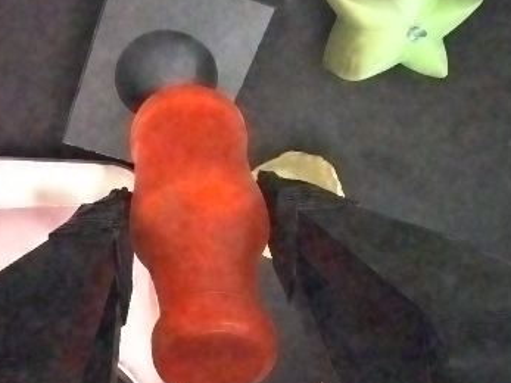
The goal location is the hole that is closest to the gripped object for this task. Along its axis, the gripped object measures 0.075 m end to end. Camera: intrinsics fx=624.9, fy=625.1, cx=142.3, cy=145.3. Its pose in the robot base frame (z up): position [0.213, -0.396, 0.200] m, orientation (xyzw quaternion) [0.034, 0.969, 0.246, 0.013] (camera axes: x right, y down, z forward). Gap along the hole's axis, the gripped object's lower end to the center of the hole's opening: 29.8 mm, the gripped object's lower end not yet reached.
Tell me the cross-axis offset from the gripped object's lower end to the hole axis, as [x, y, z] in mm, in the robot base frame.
[4.8, -3.1, 0.0]
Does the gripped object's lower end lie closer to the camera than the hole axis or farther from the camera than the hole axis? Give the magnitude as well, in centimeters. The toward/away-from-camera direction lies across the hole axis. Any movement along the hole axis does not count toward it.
Farther, 0.32 cm
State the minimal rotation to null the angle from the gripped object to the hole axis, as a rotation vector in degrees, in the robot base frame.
[4, 1, 0]
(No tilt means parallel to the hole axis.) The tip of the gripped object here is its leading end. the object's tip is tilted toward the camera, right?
yes
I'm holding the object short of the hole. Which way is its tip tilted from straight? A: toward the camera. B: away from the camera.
A
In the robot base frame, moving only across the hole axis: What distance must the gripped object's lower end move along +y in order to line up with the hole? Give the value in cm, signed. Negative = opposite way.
-0.31
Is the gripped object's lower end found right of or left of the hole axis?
Right
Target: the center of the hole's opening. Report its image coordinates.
(166, 78)
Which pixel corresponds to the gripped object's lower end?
(187, 131)
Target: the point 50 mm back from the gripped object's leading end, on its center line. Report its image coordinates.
(204, 260)
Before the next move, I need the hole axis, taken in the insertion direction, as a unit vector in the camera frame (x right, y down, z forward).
[0.01, -0.48, 0.88]
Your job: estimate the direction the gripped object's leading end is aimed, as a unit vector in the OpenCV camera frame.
[-0.01, -0.53, 0.85]
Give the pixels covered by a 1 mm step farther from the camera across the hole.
3.0
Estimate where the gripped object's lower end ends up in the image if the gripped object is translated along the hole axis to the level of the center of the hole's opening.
(182, 86)
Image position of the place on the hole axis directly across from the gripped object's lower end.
(169, 121)
